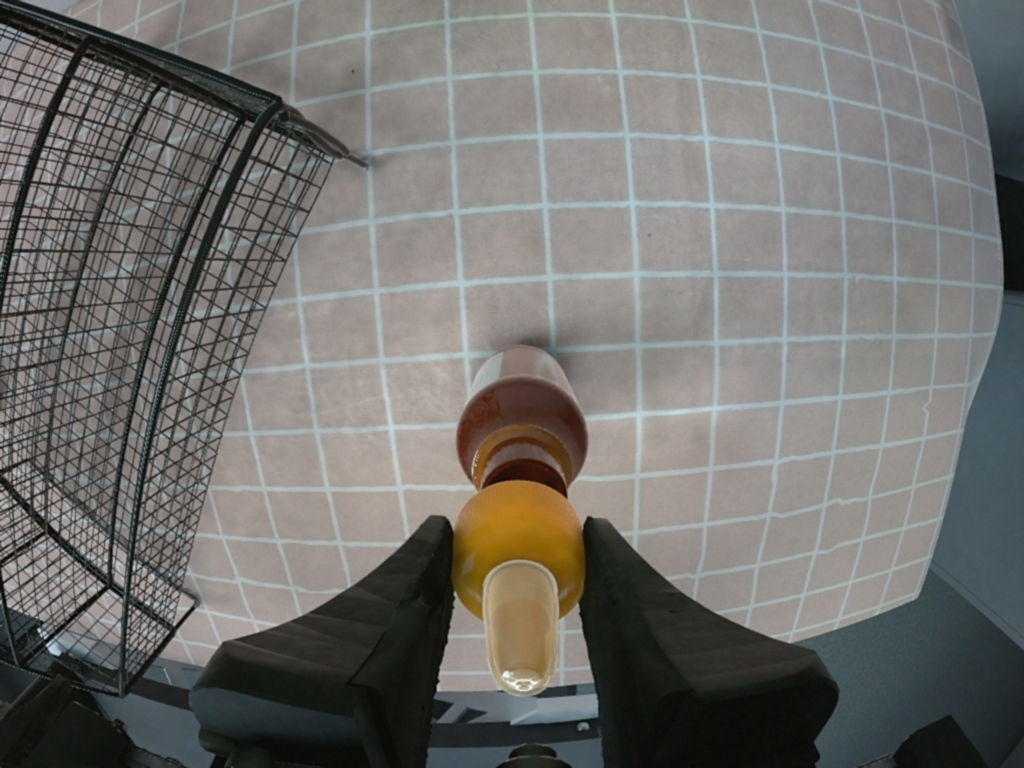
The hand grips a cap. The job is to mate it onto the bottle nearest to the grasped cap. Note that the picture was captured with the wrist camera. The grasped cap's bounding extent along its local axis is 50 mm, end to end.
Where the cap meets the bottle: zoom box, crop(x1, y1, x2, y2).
crop(320, 340, 720, 740)
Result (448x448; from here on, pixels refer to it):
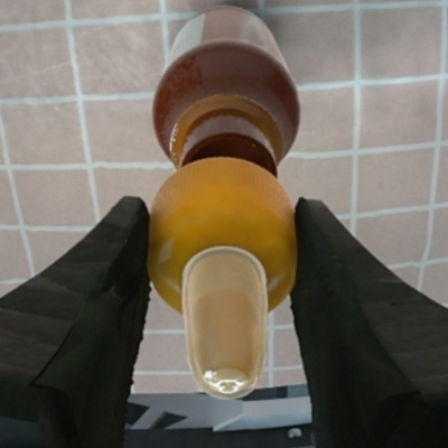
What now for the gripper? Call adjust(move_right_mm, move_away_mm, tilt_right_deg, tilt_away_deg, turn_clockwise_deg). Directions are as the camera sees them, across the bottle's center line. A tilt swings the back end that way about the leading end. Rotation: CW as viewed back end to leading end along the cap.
adjust(1.8, -2.7, 0, 1, 0)
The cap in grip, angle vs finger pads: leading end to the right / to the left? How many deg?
left, 0.3°
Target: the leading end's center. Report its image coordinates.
(221, 221)
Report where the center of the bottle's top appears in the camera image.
(228, 178)
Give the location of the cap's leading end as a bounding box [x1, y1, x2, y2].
[150, 156, 293, 278]
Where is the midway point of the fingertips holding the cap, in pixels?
(221, 233)
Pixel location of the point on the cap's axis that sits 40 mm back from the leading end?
(221, 342)
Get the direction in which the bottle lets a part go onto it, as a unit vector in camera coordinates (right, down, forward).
[0.01, -0.22, 0.98]
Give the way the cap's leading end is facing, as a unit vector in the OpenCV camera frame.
[0.01, -0.21, 0.98]
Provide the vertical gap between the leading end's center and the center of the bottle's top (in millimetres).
16.7 mm
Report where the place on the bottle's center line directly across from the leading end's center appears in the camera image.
(229, 210)
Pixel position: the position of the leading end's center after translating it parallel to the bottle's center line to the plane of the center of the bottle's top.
(221, 187)
